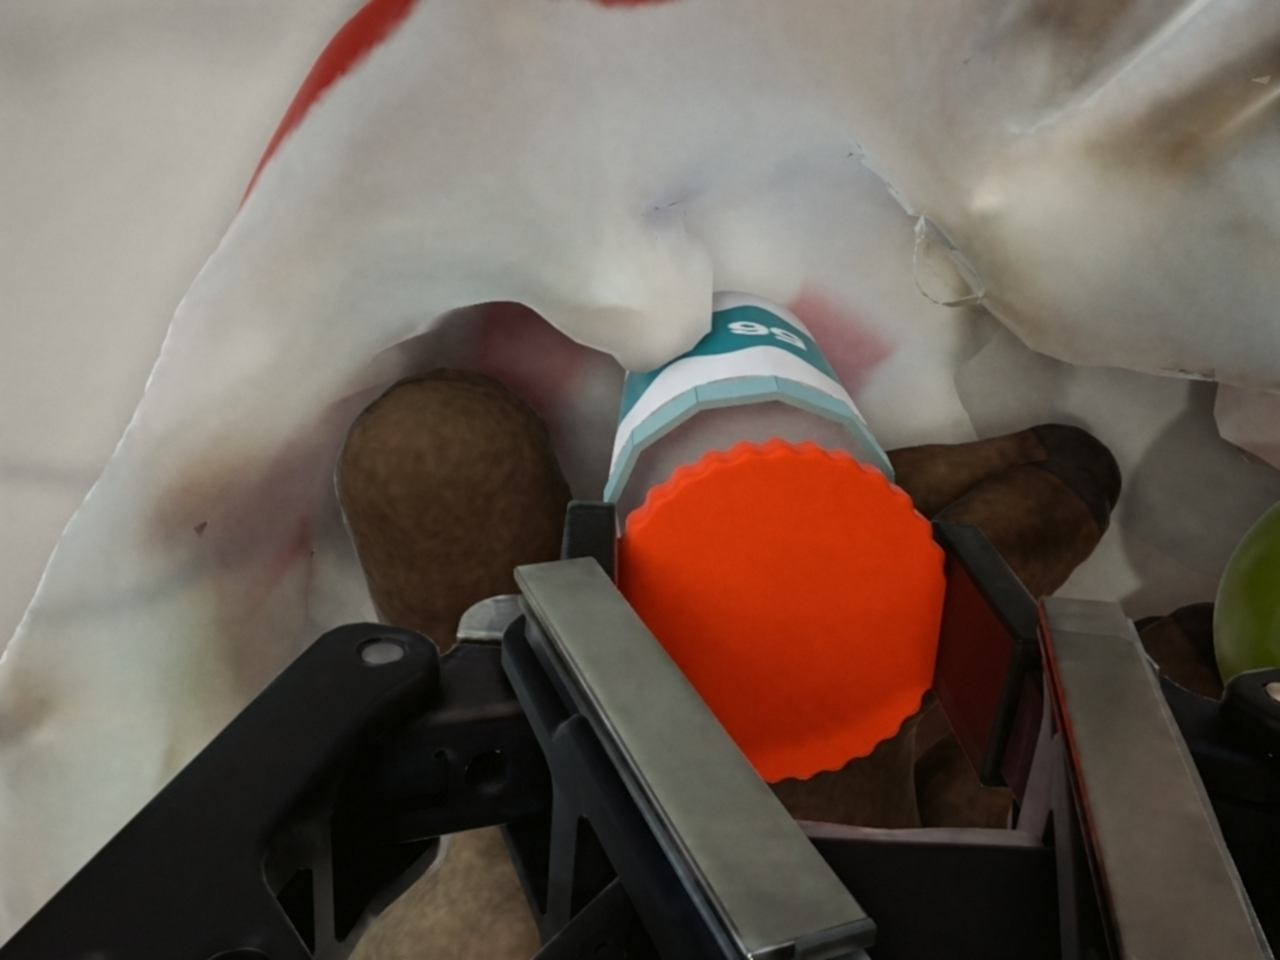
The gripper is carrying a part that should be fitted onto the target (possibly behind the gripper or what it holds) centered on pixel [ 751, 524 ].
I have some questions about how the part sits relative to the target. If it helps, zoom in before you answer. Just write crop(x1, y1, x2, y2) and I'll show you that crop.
crop(470, 270, 1040, 840)
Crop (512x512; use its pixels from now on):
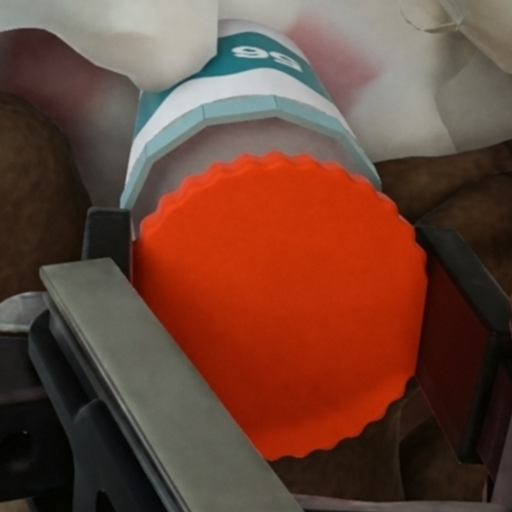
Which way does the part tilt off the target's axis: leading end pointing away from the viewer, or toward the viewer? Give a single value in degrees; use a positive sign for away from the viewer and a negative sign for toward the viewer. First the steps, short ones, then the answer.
Leading end at [269, 300]
10 mm back along its center line: [279, 321]
If it were straight, that would be at [277, 338]
The difference has a component of 13.8 px toward the viewer
At about 4.92 px/mm, that's 13.8 / 4.92 = 2.8 mm
Its back end leans asin(2.8 / 10) = 16° that way, so its leading end points away from the viewer
Answer: 16
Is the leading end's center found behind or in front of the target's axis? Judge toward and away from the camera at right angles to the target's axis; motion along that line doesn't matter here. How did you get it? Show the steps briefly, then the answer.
Leading end at [269, 300], target at [252, 228]
Gap along the axis ≈ 9.6 mm
Pushed straight on, it lands at [263, 267]
Its miss has a component of 40.4 px away from the viewer
Scale that way ≈ 4.73 px/mm
Offset = 40.4 / 4.73 = 8.5 mm
Answer: behind
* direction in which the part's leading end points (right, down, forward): [-0.04, -0.23, 0.97]
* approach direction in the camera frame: [-0.02, -0.51, 0.86]
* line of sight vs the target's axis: 33°
